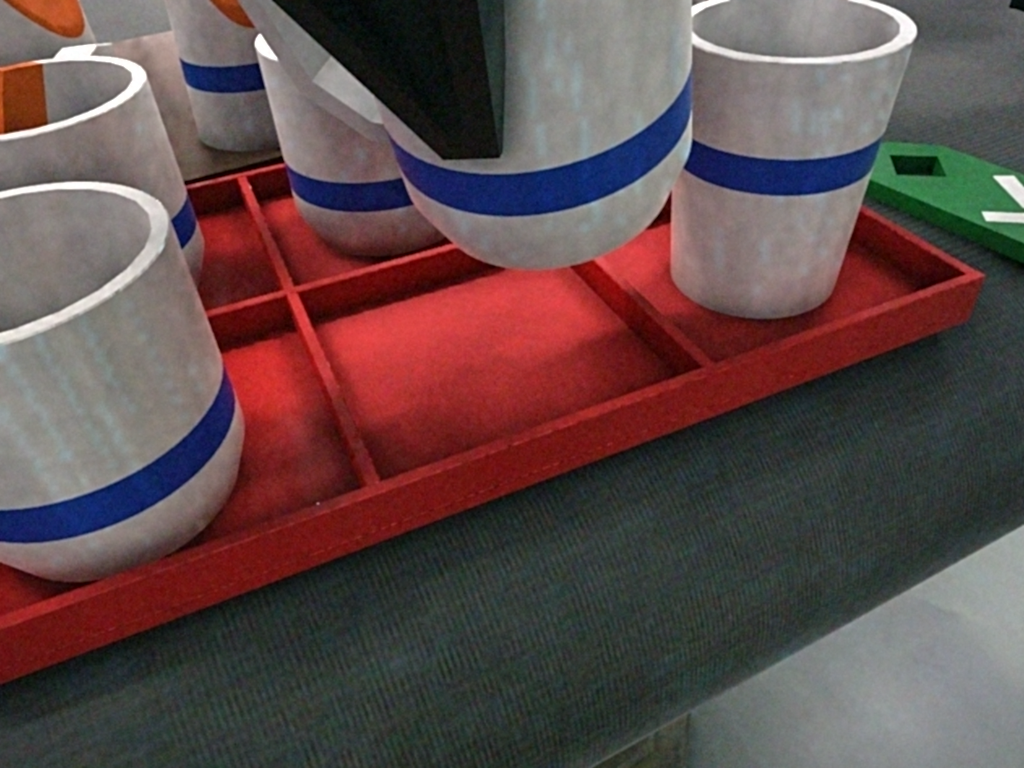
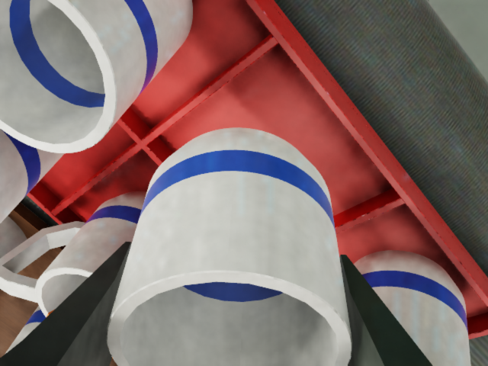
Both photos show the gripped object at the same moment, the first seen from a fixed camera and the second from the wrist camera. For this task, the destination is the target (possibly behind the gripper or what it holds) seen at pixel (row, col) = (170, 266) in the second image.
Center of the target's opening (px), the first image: [483, 326]
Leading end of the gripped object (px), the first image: [551, 184]
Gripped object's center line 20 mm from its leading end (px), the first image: [536, 99]
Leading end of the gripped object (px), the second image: [239, 190]
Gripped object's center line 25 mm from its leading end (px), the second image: [235, 247]
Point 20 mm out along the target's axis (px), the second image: [253, 199]
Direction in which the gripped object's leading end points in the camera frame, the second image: [0.04, -0.63, 0.78]
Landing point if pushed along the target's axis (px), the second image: [269, 131]
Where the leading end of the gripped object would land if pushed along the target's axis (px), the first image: [555, 338]

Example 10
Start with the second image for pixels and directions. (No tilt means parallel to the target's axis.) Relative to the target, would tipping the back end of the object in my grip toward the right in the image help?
No

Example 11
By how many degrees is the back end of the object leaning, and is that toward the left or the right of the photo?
14°, toward the right.

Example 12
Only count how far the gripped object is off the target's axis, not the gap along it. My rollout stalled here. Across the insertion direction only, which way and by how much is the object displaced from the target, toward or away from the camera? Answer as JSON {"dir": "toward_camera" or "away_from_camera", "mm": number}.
{"dir": "toward_camera", "mm": 17.2}

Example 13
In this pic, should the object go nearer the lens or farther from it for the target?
Farther

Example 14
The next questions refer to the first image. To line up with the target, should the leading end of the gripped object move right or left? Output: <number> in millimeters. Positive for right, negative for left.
-16.9

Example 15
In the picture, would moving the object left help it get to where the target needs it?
Yes
